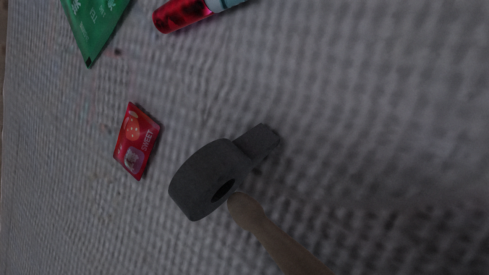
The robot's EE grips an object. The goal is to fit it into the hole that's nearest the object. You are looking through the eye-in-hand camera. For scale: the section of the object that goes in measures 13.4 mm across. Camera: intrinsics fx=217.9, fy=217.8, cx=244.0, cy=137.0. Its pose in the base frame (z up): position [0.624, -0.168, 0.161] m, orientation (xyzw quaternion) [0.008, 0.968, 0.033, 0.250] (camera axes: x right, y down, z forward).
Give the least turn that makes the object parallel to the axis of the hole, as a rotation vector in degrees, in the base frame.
[2, 3, 1]

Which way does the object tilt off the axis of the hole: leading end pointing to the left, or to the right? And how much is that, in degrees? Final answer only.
0.8 degrees left

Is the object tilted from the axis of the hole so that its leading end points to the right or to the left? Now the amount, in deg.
0.8 degrees left

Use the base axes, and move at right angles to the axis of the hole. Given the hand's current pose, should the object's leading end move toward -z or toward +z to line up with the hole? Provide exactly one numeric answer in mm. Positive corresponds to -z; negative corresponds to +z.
-0.4

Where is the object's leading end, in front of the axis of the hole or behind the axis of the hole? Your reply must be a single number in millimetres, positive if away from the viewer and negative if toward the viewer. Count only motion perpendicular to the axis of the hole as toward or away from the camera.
-0.1

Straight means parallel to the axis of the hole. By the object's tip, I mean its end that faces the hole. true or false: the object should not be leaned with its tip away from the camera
false

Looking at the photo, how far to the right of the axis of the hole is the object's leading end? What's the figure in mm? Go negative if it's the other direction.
0.8

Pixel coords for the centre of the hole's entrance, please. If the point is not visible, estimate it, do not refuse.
[223, 190]

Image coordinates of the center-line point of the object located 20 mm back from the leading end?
[262, 227]

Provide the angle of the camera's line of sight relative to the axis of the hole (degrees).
75.6

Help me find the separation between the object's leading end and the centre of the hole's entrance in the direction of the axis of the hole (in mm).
4.1

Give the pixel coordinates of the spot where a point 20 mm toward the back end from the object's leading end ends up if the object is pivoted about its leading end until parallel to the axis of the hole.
[261, 228]

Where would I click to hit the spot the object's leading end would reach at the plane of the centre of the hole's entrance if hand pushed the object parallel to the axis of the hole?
[224, 189]

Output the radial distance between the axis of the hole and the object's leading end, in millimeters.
0.8
